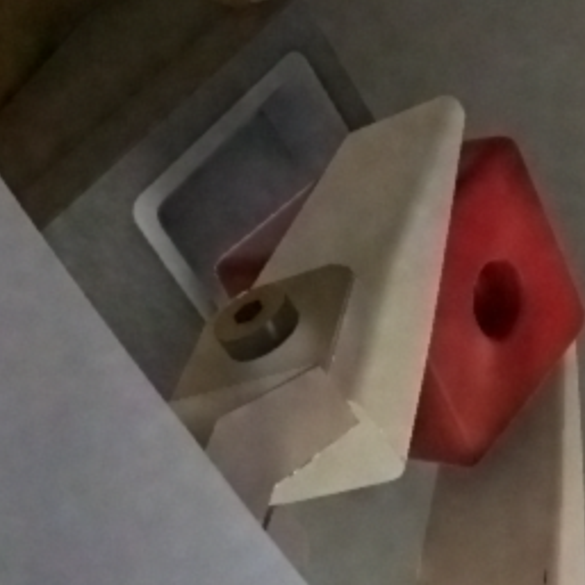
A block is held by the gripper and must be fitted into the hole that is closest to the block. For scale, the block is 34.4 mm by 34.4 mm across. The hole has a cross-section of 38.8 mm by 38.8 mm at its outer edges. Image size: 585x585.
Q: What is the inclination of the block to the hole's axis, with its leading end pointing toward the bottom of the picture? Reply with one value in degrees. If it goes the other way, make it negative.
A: 0
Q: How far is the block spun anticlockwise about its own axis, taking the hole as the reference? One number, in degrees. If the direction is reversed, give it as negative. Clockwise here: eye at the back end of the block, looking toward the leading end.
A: -8
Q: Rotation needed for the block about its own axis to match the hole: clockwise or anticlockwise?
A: Anticlockwise
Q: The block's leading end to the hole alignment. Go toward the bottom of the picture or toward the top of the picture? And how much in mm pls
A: 10.9 mm up
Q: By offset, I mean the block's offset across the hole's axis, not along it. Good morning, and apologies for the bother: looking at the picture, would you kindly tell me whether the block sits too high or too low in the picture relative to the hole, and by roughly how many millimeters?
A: Too low, by 10.9 mm
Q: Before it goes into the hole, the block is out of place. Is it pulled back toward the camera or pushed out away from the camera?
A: Pulled back
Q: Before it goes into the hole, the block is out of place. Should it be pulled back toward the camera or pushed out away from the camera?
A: Pushed out
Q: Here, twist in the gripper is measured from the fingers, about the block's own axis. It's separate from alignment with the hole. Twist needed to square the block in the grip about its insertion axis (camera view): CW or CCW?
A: CCW
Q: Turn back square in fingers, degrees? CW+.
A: -8°
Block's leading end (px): x=325, y=295
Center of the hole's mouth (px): x=287, y=228
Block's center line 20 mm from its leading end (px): x=420, y=298
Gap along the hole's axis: 12.5 mm
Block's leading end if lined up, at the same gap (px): x=338, y=227
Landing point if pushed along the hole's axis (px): x=273, y=293
